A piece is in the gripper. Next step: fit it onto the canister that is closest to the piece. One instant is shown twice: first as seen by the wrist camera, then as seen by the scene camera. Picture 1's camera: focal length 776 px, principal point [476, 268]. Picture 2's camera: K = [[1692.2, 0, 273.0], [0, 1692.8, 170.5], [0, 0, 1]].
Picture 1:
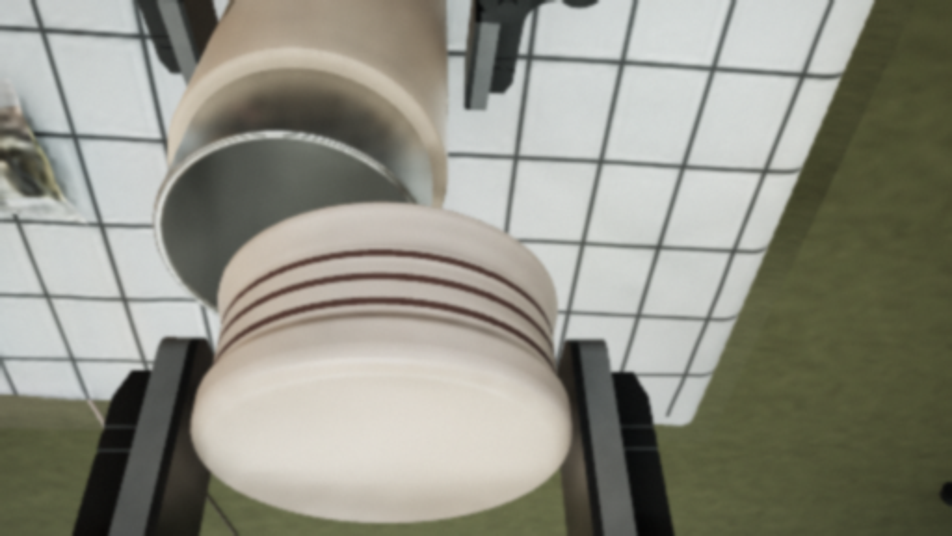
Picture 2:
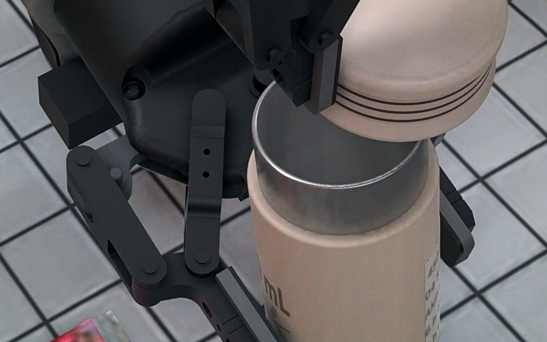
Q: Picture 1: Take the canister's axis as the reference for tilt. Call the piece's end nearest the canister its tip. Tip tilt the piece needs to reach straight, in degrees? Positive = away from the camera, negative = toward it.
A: +10°

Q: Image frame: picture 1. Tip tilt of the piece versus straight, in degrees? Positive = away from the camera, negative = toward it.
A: -10°

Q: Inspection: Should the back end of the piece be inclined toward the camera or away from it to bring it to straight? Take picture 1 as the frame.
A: The back end should be inclined 10° toward the camera.

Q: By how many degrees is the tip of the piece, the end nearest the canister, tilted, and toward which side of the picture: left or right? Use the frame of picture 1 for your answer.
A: 2° to the left

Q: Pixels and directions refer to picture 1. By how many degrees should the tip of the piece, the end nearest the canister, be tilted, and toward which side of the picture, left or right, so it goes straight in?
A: 2° to the right

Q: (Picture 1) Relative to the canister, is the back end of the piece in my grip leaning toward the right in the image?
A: Yes

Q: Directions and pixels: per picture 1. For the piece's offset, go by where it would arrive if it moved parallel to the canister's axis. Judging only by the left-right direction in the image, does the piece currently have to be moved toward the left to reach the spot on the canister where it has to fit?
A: Yes

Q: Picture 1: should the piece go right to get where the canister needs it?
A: no
